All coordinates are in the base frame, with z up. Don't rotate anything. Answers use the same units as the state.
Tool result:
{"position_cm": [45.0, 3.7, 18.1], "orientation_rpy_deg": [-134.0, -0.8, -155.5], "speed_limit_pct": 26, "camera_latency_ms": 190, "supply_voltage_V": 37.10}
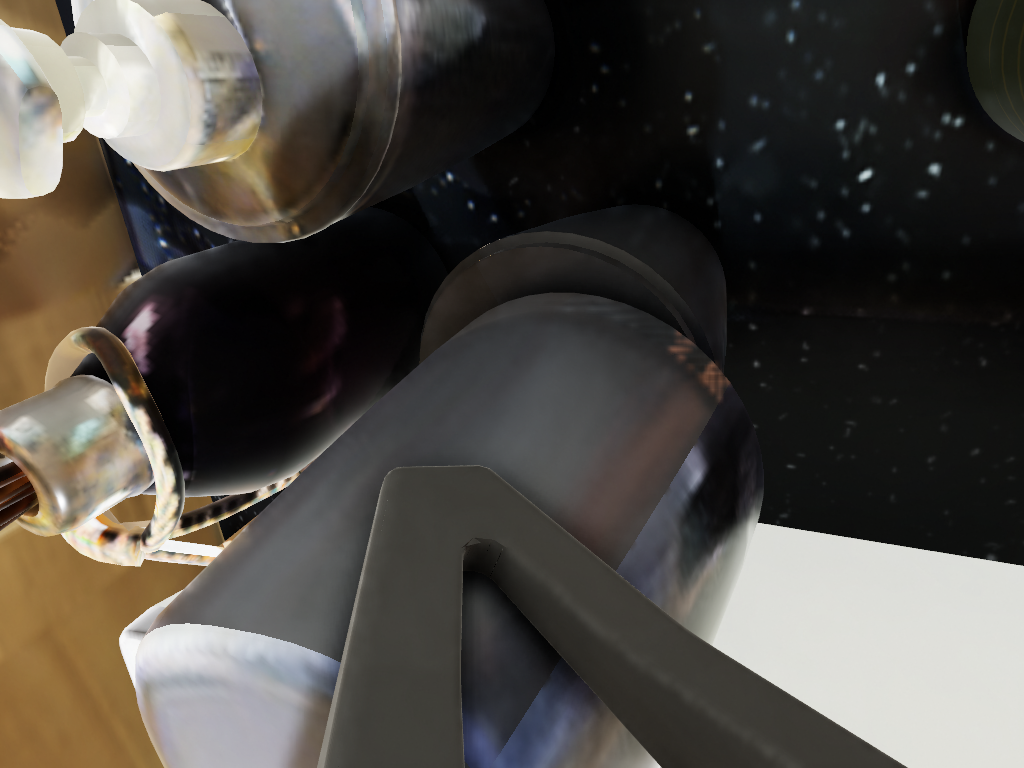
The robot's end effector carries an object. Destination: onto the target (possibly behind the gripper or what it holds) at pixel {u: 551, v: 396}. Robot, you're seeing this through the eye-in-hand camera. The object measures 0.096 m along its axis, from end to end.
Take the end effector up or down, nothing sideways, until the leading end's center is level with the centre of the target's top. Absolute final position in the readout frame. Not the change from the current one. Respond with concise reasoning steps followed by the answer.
Now at [45.0, 3.7, 18.1]
Move by [0.0, 0.0, -1.0]
x: 45.0 + 0.0 = 45.0
y: 3.7 + 0.0 = 3.7
z: 18.1 - 1.0 = 17.1
=> [45.0, 3.7, 17.1]
